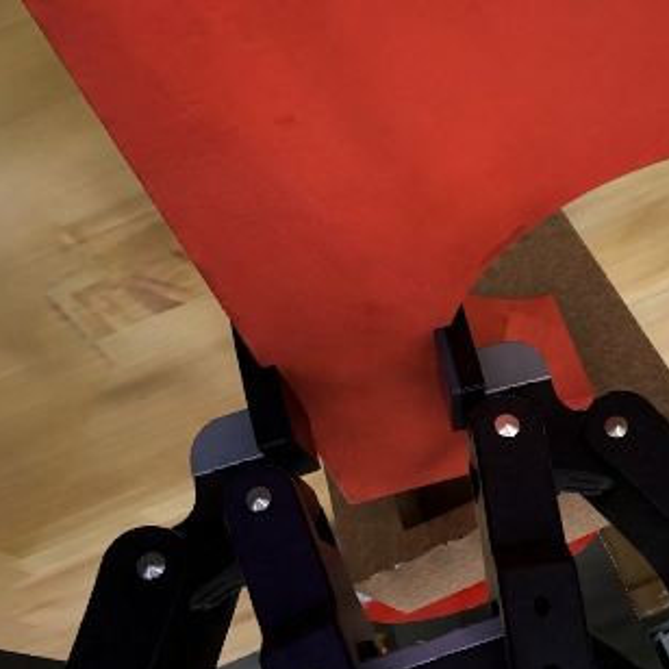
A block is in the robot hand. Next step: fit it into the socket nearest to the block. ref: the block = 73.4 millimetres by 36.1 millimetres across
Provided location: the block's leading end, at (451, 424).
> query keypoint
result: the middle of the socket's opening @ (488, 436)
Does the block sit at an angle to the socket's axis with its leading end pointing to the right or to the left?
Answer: left

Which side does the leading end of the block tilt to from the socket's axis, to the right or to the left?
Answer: left

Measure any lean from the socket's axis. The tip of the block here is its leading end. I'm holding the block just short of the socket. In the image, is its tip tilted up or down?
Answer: Up

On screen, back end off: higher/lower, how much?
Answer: Lower, 3°

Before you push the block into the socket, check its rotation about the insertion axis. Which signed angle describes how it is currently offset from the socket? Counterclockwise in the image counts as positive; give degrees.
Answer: -4°

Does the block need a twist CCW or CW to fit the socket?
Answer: It needs a 4° twist CCW.

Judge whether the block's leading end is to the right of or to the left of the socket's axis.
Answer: left

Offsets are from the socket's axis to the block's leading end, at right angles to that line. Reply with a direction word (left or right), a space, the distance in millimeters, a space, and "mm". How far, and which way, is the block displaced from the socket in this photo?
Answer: left 9.2 mm

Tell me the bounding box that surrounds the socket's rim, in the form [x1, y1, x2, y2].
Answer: [376, 347, 616, 531]

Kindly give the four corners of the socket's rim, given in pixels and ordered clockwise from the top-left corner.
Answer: (376, 436), (567, 347), (616, 435), (403, 531)

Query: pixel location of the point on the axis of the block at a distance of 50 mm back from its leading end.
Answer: (443, 343)

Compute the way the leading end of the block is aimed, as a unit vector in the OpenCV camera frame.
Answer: [0.02, 0.46, 0.89]

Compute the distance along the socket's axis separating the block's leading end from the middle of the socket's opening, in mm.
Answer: 13.1 mm

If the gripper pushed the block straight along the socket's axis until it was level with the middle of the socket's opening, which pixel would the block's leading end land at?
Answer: (463, 440)

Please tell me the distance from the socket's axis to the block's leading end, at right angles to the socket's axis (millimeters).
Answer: 9.2 mm
